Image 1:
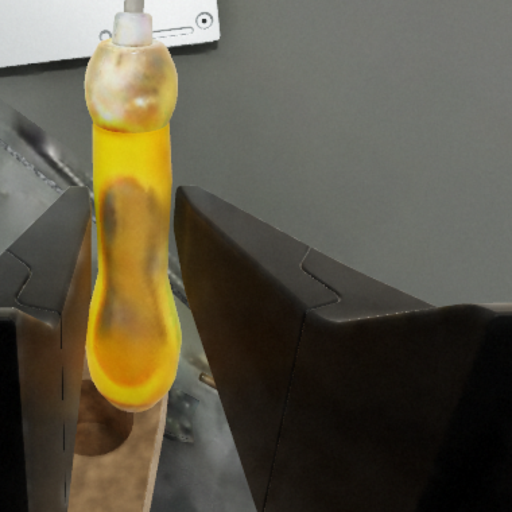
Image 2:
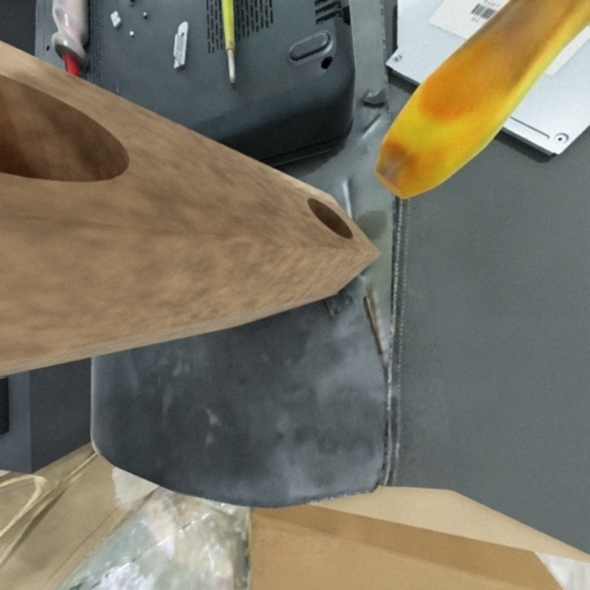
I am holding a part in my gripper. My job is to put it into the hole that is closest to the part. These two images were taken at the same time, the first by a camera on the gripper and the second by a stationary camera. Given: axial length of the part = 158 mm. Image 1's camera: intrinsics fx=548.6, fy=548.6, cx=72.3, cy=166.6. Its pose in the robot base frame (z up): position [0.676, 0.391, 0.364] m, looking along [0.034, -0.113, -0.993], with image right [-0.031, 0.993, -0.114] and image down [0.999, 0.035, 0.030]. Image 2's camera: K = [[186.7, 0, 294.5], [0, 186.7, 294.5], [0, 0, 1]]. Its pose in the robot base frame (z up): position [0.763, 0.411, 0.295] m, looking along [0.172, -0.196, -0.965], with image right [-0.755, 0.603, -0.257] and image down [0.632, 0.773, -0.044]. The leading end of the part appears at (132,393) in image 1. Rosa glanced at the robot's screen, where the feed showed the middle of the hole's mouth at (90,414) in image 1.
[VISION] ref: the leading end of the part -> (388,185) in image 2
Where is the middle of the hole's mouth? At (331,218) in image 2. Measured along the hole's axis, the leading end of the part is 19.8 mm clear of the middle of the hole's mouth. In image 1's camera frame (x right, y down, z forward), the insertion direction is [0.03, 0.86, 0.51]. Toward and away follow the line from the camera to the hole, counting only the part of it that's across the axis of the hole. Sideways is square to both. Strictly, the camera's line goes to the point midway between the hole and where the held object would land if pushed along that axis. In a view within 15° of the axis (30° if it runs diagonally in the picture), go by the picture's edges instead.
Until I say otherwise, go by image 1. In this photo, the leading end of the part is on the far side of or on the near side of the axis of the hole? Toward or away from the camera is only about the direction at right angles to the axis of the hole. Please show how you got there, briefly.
Image 1: leading end at (132,393), hole at (90,414)
Image 2: leading end at (388,185), hole at (331,218)
Let g be the gap along the axis, d the offset away from image 1's camera, and s the offset to the right in image 1
s ≈ 10.3 mm
In image 1 it looks 4.4 mm out along the axis: 0.57 g + 0.82 d - 0.05 s = 4.4
In image 2 it looks 16.4 mm out along the axis: 0.97 g + 0.24 d - 0.08 s = 16.4
Solving: g = 19.7 mm, d = -7.7 mm
Answer: Near side
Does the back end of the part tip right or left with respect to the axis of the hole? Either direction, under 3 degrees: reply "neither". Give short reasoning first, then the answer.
Leading end at (132,393)
50 mm back along its center line: (135,199)
If it were straight, that would be at (139,219)
The difference has a component of 2.5 px left
At about 5.23 px/mm, that's 2.5 / 5.23 = 0.5 mm
Its back end leans asin(0.5 / 50) = 1° that way, so its leading end points right
Answer: neither
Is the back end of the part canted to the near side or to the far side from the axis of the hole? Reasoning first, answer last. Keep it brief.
If it were straight, the part would be seen about 37° from end-on
It's seen about 45° from end-on
Its back end leans 45 - 37 = 8° to the far side, so its leading end points to the near side
Answer: Far side
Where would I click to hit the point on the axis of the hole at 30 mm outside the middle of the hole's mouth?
(88,334)
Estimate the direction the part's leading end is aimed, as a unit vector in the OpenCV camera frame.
[0.03, 0.93, 0.38]
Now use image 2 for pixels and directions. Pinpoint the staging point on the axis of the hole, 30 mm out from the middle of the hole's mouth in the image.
(397,134)
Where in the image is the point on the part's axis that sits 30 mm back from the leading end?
(511,54)
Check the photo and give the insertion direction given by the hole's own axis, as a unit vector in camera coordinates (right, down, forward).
[-0.54, 0.57, 0.62]
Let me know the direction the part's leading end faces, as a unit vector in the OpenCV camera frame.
[-0.61, 0.62, 0.50]
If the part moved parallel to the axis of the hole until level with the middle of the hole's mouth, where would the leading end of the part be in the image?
(341,238)
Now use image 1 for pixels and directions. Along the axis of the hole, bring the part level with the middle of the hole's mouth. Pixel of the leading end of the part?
(129,444)
